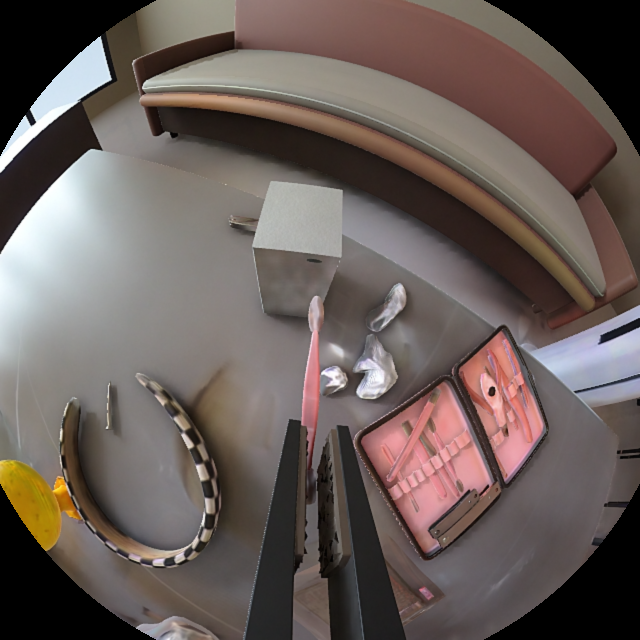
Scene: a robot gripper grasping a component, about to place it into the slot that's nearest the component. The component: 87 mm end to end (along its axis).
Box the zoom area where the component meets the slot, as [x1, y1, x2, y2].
[230, 190, 390, 350]
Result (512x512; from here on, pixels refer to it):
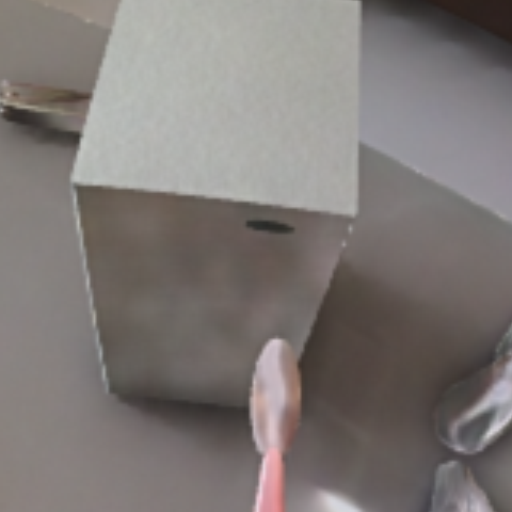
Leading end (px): (278, 341)
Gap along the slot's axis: 23 mm
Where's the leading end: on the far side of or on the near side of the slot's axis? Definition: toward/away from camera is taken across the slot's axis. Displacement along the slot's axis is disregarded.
Near side
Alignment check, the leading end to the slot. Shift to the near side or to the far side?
Far side
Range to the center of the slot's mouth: 12.7 cm
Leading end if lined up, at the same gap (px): (258, 359)
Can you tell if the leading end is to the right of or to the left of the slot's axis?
Right
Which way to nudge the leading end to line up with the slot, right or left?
Left
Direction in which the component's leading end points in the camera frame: [0.04, -0.93, 0.35]
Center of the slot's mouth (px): (269, 226)
